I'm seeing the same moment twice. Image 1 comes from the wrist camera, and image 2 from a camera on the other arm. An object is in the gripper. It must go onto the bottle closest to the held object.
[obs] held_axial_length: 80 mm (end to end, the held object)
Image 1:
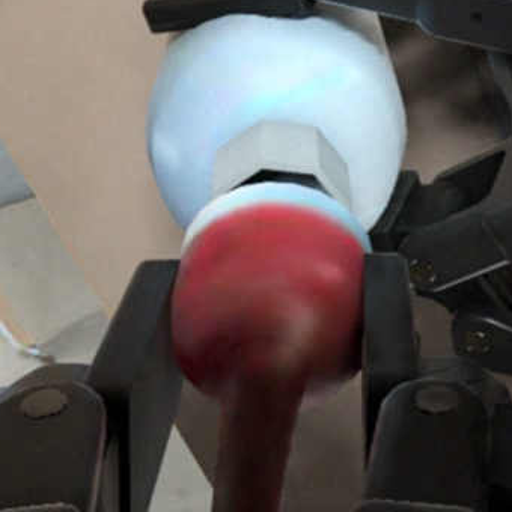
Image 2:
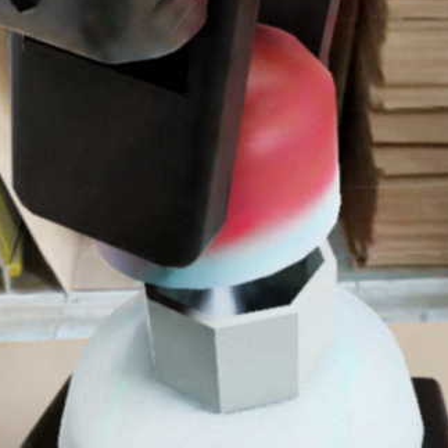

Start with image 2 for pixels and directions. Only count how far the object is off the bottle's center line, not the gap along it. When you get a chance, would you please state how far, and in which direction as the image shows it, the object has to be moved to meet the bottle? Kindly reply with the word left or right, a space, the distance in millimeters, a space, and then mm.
right 1.8 mm

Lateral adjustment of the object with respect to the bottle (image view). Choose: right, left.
Right

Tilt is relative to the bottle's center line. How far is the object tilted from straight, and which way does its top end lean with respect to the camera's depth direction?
6 degrees, top end away from the camera

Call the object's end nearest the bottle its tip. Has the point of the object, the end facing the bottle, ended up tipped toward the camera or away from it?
Toward the camera

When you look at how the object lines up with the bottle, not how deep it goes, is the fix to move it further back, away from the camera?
No

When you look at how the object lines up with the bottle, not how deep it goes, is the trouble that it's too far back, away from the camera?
Yes
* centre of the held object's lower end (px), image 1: (277, 261)
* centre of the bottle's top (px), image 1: (277, 228)
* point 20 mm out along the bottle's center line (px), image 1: (277, 301)
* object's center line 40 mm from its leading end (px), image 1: (252, 469)
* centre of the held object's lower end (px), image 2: (217, 209)
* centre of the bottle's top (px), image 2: (235, 251)
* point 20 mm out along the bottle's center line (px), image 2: (227, 122)
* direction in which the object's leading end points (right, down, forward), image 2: [0.04, 0.88, 0.47]
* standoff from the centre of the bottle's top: 6.4 mm
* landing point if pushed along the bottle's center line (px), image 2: (220, 247)
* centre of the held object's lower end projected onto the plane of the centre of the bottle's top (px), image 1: (277, 238)

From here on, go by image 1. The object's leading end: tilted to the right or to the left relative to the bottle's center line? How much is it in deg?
right, 4°
